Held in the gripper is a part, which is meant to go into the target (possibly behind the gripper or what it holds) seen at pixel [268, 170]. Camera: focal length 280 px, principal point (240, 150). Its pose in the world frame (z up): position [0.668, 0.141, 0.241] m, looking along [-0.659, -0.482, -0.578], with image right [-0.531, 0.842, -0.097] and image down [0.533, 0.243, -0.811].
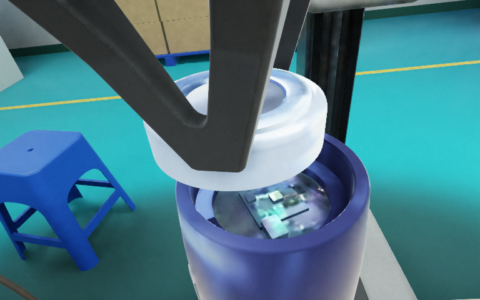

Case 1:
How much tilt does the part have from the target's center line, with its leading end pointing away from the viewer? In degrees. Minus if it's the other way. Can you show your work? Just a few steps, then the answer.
If it were straight, the part would be seen about 58° from end-on
It's seen about 58° from end-on
Its back end leans 58 - 58 = 0°
So: 0
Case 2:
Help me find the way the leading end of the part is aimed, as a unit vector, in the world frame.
[0.02, -0.02, -1.00]
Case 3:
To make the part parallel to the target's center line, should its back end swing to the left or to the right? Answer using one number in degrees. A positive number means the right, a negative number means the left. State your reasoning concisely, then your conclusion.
Leading end at (237, 133)
10 mm back along its center line: (235, 108)
If it were straight, that would be at (234, 108)
The difference has a component of 0.9 px to the right
At about 2.94 px/mm, that's 0.9 / 2.94 = 0.3 mm
Its back end leans asin(0.3 / 10) = 2° that way, so its leading end points to the left
So: -2
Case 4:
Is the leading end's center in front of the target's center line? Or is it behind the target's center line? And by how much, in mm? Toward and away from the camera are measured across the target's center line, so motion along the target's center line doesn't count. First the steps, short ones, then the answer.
Leading end at (237, 133), target at (268, 170)
Gap along the axis ≈ 16.1 mm
Pushed straight in, it lands at (241, 167)
Its miss has a component of 5.0 px away from the viewer
Scale that way ≈ 1.64 px/mm
Offset = 5.0 / 1.64 = 3.0 mm
So: 3.0 mm behind
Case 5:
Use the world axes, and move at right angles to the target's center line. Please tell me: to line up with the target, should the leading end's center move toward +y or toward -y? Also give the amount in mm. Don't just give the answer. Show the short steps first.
Move to the right ≈ 10.4 mm, along [-0.54, 0.84, 0.00]
Move away from the viewer ≈ -3.0 mm, along [-0.84, -0.54, 0.00]
y: 10.4 × 0.84 + -3.0 × -0.54 = 10.4 mm
So: 10.4 mm +y
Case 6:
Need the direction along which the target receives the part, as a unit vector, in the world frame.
[0.00, 0.00, -1.00]
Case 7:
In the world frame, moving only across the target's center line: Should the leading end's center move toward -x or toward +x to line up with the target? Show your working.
Move to the right ≈ 10.4 mm, along [-0.54, 0.84, 0.00]
Move away from the viewer ≈ -3.0 mm, along [-0.84, -0.54, 0.00]
x: 10.4 × -0.54 + -3.0 × -0.84 = -3.1 mm
So: -x
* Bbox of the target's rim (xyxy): [188, 128, 354, 237]
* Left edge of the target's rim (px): (188, 177)
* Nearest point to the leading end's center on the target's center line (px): (266, 135)
